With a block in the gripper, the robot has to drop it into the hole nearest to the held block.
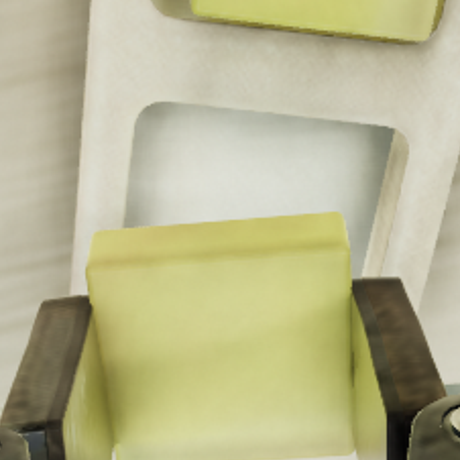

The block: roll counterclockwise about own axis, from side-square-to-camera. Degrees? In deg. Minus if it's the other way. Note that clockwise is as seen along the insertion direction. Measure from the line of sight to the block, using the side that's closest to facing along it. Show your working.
Across its leading end, its midline runs from [107, 332] to [346, 315]
Square to the camera, that would run from [106, 325] to [346, 322]
So it's rolled about 4° counterclockwise
=> 4

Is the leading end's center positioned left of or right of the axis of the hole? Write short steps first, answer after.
Leading end at [225, 324], hole at [255, 240]
Gap along the axis ≈ 20.2 mm
Pushed straight in, it lands at [221, 258]
Its miss has a component of 35.3 px left
Scale that way ≈ 6.69 px/mm
Offset = 35.3 / 6.69 = 5.3 mm
=> left

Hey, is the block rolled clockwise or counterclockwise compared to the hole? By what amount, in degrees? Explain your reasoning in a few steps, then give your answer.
Across its leading end, its midline runs from [107, 332] to [346, 315]
Matched to the hole, that would run from [106, 310] to [344, 337]
So it's rolled about 12° counterclockwise
=> counterclockwise, 12°

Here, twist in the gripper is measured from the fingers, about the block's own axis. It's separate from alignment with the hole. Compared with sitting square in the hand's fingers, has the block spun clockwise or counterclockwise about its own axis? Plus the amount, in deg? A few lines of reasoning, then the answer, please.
Across its leading end, its midline runs from [107, 332] to [346, 315]
Square in the fingers, that would run from [107, 331] to [346, 316]
So it's rolled about 1° counterclockwise
=> counterclockwise, 1°

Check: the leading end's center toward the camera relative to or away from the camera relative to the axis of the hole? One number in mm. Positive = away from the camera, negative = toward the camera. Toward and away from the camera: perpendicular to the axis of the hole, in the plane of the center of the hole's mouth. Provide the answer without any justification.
2.4

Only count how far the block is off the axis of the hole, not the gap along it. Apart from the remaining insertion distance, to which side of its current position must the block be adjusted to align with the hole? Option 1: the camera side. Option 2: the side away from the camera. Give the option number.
1
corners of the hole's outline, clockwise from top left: [135, 98], [414, 129], [360, 365], [111, 340]
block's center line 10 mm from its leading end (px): [226, 364]
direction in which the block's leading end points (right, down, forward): [0.04, -0.56, 0.83]
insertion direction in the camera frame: [0.01, -0.53, 0.85]
